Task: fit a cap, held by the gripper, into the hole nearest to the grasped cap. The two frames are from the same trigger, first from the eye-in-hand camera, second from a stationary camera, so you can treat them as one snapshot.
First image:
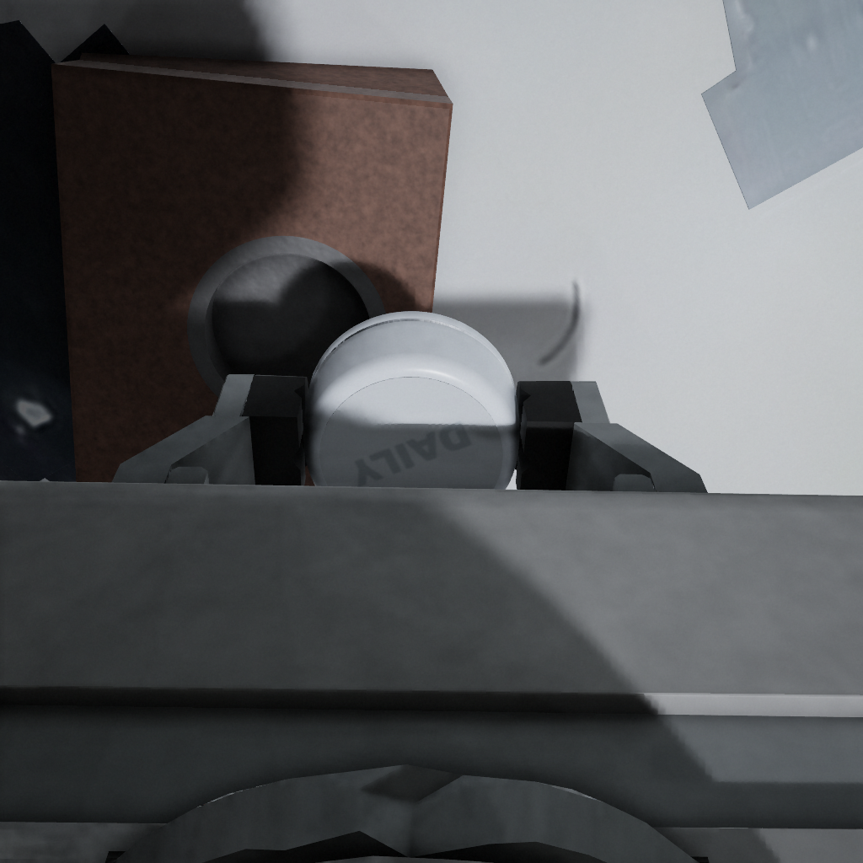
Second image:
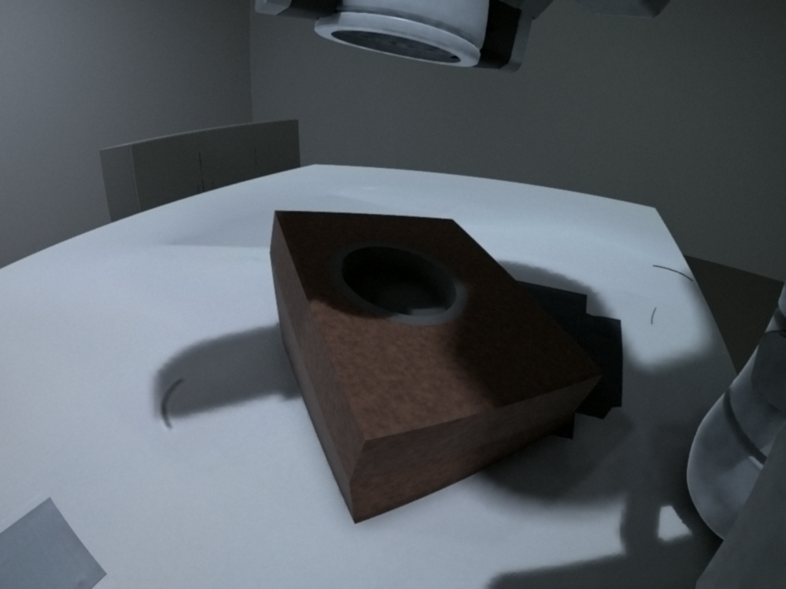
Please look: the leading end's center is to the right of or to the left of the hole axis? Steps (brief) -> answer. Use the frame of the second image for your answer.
Leading end at [396, 46], hole at [399, 277]
Gap along the axis ≈ 79.7 mm
Pushed straight in, it lands at [332, 305]
Its miss has a component of 57.3 px to the left
Scale that way ≈ 2.85 px/mm
Offset = 57.3 / 2.85 = 20.1 mm
=> left
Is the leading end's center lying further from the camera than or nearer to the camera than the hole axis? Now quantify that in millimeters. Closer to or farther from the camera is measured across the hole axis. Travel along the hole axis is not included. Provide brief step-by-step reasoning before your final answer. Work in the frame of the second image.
The second image: leading end at [396, 46], hole at [399, 277]
The first image: leading end at [412, 405], hole at [288, 335]
Let g be the gap along the axis, d the offset away from the second image's camera, and s the offset to the right in the second image
s ≈ -20.1 mm
In the second image it looks 53.3 mm out along the axis: 0.86 g + 0.51 d + 0.04 s = 53.3
In the first image it looks 5.1 mm out along the axis: 0.33 g + 0.91 d - 0.24 s = 5.1
Solving: g = 79.9 mm, d = -28.7 mm
=> nearer, 28.7 mm
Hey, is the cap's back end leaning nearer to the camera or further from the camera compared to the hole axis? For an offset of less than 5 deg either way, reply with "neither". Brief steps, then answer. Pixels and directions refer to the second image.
If it were straight, the cap would be seen about 91° from end-on
It's seen about 98° from end-on
Its back end leans 98 - 91 = 7° further from the camera, so its leading end points nearer to the camera
=> further
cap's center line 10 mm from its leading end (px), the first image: [411, 432]
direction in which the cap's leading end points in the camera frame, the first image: [-0.01, -0.52, 0.86]
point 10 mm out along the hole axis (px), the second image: [406, 255]
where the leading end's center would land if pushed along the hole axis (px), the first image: [407, 294]
